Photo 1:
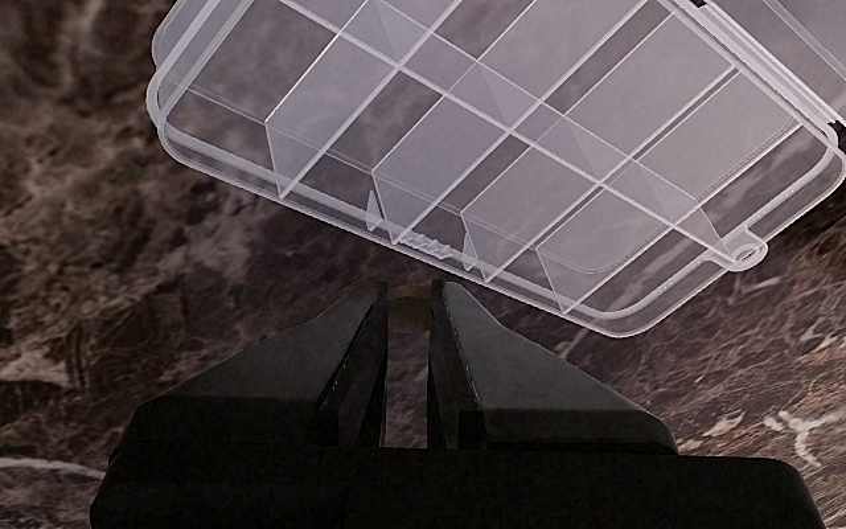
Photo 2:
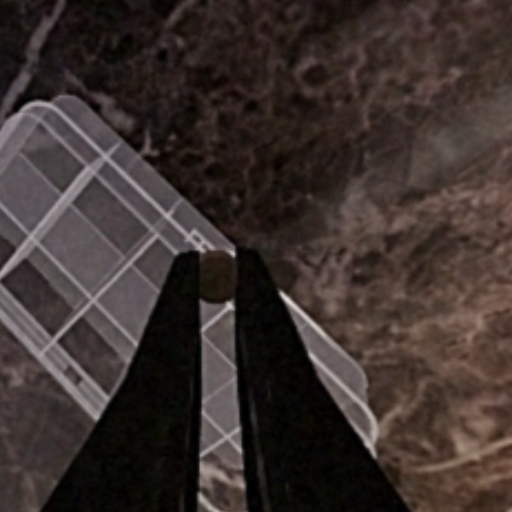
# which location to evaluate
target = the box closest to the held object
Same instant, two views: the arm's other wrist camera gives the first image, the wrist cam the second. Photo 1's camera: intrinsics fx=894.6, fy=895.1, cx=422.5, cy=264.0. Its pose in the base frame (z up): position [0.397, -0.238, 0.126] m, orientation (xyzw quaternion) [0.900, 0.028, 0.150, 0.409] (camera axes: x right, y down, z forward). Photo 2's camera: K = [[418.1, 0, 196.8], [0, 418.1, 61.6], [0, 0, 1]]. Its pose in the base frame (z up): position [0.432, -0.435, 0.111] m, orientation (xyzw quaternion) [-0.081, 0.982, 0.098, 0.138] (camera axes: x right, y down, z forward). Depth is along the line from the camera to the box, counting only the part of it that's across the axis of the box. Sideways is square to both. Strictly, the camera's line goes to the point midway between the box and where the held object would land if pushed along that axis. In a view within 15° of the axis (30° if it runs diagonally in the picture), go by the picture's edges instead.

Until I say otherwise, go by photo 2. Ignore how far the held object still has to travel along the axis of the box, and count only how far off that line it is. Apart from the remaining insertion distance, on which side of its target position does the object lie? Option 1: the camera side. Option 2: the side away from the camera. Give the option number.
1
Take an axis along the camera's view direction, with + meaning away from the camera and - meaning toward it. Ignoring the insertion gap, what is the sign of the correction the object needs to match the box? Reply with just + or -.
+
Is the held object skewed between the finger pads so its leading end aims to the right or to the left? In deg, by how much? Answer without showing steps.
0 degrees
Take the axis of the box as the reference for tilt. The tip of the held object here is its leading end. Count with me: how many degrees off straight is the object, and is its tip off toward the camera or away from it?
8 degrees, away from the camera.
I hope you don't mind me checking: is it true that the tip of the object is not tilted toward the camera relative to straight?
Yes
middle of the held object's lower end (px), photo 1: (411, 297)
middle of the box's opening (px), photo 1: (496, 214)
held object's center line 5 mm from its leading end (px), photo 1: (410, 318)
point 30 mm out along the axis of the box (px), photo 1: (551, 345)
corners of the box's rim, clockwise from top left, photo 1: (395, 244), (509, 134), (596, 184), (485, 281)
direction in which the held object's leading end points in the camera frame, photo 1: [0.02, -0.78, 0.62]
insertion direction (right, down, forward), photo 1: [-0.25, -0.74, 0.62]
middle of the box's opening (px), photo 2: (158, 302)
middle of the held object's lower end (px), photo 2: (216, 268)
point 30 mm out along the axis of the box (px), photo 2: (100, 412)
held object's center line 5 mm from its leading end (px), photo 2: (216, 282)
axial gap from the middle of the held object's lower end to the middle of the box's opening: 3 mm
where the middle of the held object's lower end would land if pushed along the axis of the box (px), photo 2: (219, 260)
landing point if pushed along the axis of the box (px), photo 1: (406, 284)
